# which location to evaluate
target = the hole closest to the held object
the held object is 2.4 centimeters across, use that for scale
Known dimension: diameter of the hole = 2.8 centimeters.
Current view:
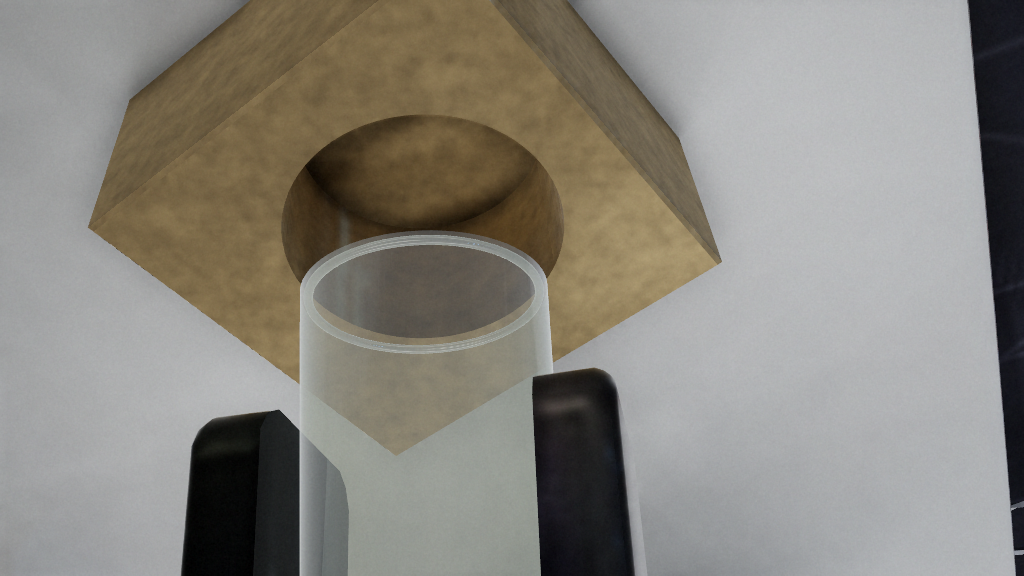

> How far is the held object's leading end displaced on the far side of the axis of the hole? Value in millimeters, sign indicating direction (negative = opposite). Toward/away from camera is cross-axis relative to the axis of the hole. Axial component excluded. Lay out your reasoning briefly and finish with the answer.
Leading end at (424, 294), hole at (424, 235)
Gap along the axis ≈ 5.4 mm
Pushed straight in, it lands at (423, 259)
Its miss has a component of 24.6 px away from the camera
Scale that way ≈ 7.81 px/mm
Offset = 24.6 / 7.81 = 3.1 mm
=> +3.1
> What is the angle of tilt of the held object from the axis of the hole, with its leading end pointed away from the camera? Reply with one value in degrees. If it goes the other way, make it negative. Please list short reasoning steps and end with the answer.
If it were straight, the held object would be seen about 41° from end-on
It's seen about 62° from end-on
Its rear end leans 62 - 41 = 21° away from the camera, so its leading end points toward the camera
=> -21
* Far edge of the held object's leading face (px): (426, 348)
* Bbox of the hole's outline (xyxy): [281, 114, 563, 338]
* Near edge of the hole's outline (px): (420, 114)
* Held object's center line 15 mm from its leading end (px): (429, 439)
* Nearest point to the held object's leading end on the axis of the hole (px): (425, 269)
